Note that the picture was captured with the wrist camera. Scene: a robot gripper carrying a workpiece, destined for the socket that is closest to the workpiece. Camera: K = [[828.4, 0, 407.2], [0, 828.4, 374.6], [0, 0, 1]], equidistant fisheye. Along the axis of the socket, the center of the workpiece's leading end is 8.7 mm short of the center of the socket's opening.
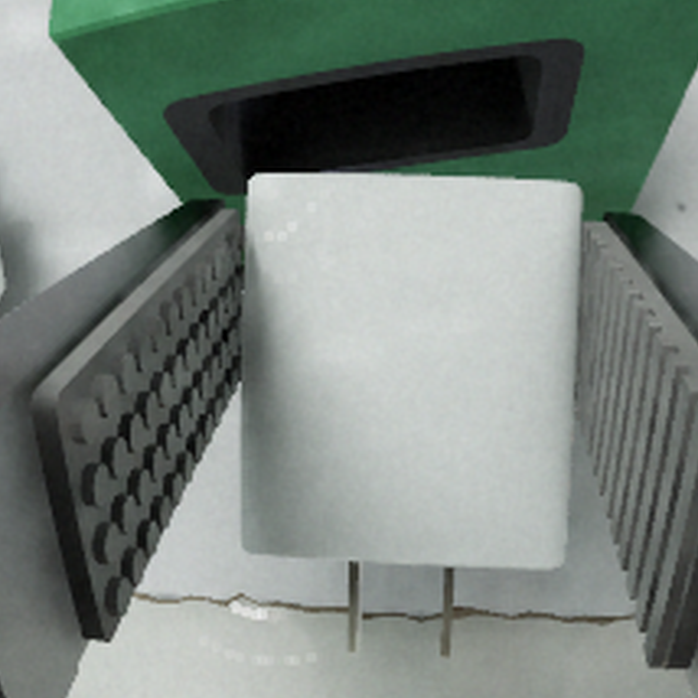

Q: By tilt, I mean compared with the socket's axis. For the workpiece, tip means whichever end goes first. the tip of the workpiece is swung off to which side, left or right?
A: right
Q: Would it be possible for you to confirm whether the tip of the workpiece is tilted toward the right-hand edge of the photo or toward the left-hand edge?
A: It is tilted toward the right-hand edge.
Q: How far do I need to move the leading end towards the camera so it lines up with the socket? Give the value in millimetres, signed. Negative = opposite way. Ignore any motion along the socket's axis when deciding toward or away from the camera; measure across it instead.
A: 4
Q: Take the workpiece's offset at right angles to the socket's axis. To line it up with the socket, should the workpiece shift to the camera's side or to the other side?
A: the camera's side
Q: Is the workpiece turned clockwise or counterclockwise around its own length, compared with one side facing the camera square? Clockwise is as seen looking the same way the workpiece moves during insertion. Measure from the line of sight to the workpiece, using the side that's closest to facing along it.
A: counterclockwise
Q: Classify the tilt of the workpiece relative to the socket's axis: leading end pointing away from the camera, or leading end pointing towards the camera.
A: towards
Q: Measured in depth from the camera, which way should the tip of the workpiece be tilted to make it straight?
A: Away from the camera
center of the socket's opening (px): [380, 122]
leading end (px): [417, 188]
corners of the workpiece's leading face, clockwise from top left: [243, 171], [586, 180], [561, 207], [280, 198]
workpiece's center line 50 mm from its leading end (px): [402, 562]
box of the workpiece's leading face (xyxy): [243, 171, 586, 207]
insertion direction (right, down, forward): [-0.14, -0.97, 0.21]
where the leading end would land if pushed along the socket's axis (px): [408, 131]
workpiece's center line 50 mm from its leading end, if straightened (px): [474, 575]
